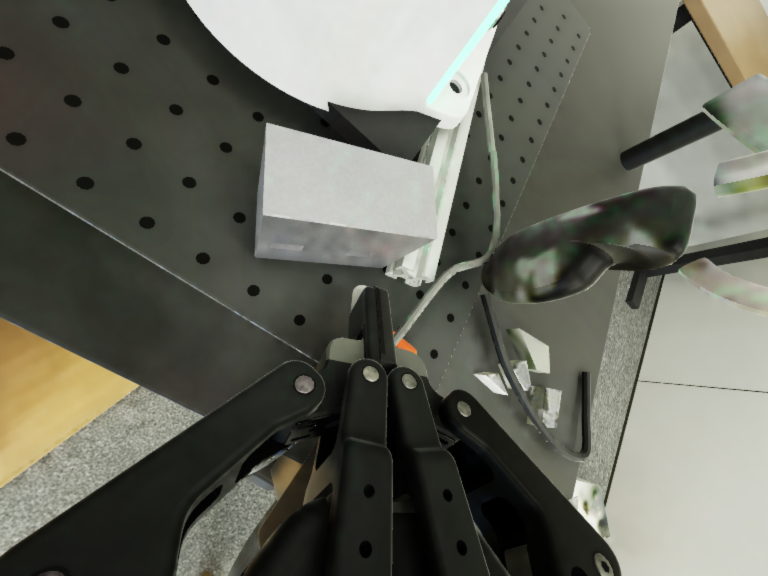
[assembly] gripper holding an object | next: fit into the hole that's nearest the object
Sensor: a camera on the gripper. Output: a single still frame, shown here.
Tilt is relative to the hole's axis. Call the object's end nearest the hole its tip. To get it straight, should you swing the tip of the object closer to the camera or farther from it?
closer
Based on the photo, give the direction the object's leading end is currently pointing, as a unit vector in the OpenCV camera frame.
[0.07, -0.94, 0.33]
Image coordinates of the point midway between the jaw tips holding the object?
(367, 301)
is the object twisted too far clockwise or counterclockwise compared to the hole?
counterclockwise
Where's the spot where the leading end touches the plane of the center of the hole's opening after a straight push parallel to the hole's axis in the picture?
(362, 253)
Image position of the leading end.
(362, 286)
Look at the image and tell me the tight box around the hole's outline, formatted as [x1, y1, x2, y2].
[344, 250, 375, 257]
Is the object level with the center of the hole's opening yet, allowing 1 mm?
no
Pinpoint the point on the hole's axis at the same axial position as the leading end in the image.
(360, 286)
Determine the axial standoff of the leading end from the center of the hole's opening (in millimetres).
15.6 mm
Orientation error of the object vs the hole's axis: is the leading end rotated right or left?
right
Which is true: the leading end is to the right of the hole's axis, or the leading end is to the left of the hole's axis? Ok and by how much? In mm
right, 1.0 mm
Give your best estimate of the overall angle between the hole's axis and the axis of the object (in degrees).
11°
